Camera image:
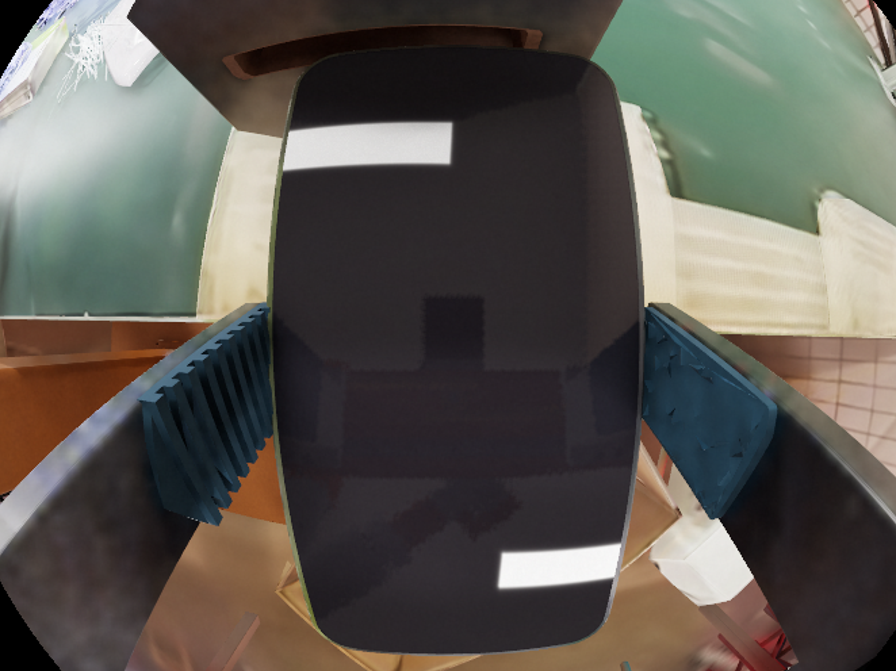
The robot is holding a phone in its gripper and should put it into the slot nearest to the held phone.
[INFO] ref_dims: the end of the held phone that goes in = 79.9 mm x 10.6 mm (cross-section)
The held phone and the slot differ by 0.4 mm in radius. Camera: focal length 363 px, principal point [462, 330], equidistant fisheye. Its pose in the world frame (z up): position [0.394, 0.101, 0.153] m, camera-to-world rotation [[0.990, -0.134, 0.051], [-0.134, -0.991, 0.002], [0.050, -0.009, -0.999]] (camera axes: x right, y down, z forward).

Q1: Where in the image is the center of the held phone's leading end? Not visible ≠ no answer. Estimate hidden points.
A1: [455, 54]
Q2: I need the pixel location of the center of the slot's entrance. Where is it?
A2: [373, 43]
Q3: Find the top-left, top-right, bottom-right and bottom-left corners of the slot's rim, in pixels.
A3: [232, 56], [529, 30], [521, 57], [248, 77]
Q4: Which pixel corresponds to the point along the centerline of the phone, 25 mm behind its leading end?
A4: [455, 132]
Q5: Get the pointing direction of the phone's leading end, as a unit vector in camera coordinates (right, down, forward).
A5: [-0.01, -1.00, 0.00]
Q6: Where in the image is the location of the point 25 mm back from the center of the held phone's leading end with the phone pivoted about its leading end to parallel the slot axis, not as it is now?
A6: [456, 131]
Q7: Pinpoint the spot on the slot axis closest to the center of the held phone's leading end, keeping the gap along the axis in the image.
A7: [370, 59]
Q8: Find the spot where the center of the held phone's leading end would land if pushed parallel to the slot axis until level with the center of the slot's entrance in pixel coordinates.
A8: [455, 38]
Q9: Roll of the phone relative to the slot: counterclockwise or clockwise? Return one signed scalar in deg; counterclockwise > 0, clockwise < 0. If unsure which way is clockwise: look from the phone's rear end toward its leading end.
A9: +1
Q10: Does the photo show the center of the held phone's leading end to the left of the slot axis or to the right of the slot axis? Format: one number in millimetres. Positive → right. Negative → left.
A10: +21.6
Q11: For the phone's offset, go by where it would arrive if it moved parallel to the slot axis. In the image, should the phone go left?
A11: Yes
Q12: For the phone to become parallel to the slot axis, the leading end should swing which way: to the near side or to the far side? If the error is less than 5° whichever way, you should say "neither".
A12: neither
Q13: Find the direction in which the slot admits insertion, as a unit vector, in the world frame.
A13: [0.12, 0.99, 0.00]
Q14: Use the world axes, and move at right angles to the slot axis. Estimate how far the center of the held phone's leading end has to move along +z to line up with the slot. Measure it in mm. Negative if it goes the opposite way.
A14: -0.8
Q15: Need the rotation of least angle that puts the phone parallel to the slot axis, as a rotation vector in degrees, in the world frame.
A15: [-1, 0, 0]
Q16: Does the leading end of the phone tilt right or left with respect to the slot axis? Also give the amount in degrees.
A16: 0°
